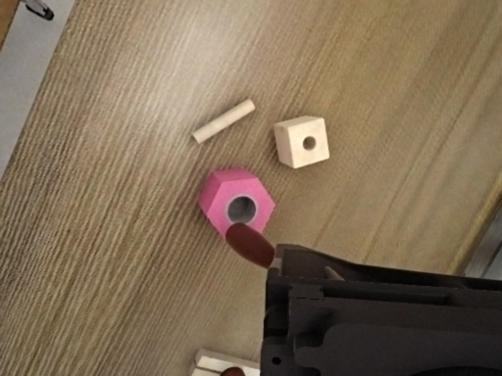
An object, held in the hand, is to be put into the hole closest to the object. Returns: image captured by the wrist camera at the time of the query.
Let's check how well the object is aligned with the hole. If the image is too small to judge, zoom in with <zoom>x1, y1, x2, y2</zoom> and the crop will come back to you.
<zoom>170, 160, 300, 290</zoom>
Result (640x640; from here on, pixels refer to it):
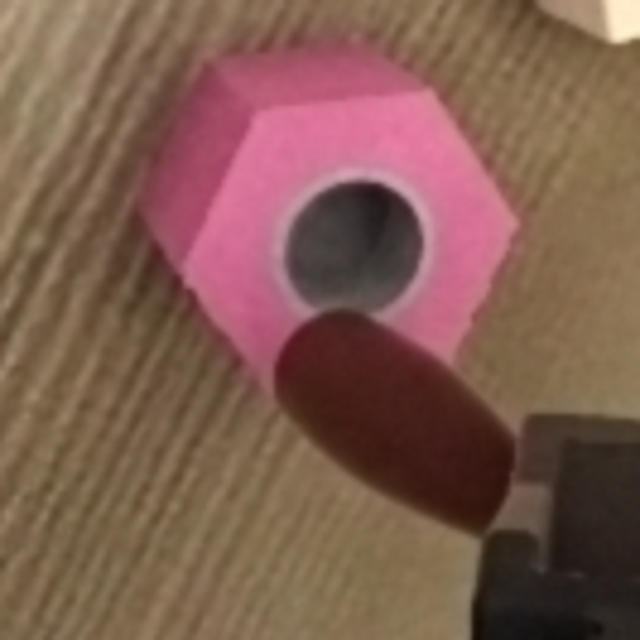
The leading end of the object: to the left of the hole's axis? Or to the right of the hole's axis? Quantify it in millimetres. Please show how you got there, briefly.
Leading end at [330, 369], hole at [354, 249]
Gap along the axis ≈ 12.8 mm
Pushed straight in, it lands at [305, 335]
Its miss has a component of 50.4 px to the left
Scale that way ≈ 6.99 px/mm
Offset = 50.4 / 6.99 = 7.2 mm
Answer: Left, 7.2 mm
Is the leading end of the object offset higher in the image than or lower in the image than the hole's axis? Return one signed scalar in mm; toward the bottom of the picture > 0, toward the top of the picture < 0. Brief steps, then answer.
Leading end at [330, 369], hole at [354, 249]
Gap along the axis ≈ 12.8 mm
Pushed straight in, it lands at [305, 335]
Its miss has a component of 80.5 px toward the bottom of the picture
Scale that way ≈ 6.8 px/mm
Offset = 80.5 / 6.8 = 11.8 mm
Answer: 11.8
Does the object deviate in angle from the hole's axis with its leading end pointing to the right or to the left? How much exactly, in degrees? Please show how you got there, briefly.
Leading end at [330, 369]
30 mm back along its center line: [441, 456]
If it were straight, that would be at [399, 463]
The difference has a component of 43.6 px to the right
At about 8.18 px/mm, that's 43.6 / 8.18 = 5.3 mm
Its rear end leans asin(5.3 / 30) = 10° that way, so its leading end points to the left
Answer: Left, 10 deg
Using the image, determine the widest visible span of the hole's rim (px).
145 px
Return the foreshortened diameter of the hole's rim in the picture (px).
130 px
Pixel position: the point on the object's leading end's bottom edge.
[330, 430]
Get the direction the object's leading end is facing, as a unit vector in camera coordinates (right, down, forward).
[-0.47, -0.23, 0.85]
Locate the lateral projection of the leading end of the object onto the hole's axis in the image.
[382, 279]
